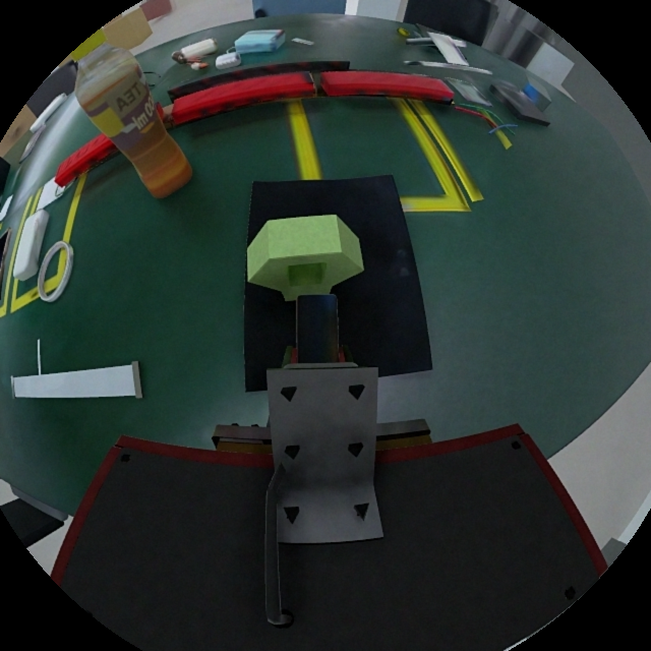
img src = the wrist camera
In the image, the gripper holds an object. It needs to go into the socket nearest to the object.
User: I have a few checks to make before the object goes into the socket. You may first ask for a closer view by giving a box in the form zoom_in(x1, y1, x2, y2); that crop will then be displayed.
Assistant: zoom_in(240, 230, 410, 400)
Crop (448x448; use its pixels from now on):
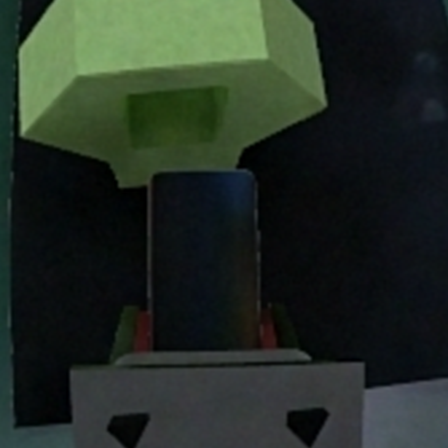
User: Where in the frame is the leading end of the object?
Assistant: (201, 188)
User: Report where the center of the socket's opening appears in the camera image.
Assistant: (174, 121)
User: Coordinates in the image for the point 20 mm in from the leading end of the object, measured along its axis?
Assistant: (202, 267)
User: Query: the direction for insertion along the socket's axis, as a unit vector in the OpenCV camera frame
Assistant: [-0.11, -0.99, 0.12]
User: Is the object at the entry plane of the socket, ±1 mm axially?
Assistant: No
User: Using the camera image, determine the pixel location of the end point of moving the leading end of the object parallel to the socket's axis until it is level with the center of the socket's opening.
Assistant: (193, 119)
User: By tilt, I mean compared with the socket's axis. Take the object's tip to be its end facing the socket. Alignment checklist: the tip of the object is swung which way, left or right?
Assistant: right
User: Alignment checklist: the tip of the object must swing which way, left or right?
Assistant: left
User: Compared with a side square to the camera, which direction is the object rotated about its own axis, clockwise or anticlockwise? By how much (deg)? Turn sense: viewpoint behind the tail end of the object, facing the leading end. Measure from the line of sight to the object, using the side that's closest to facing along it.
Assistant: 1° clockwise
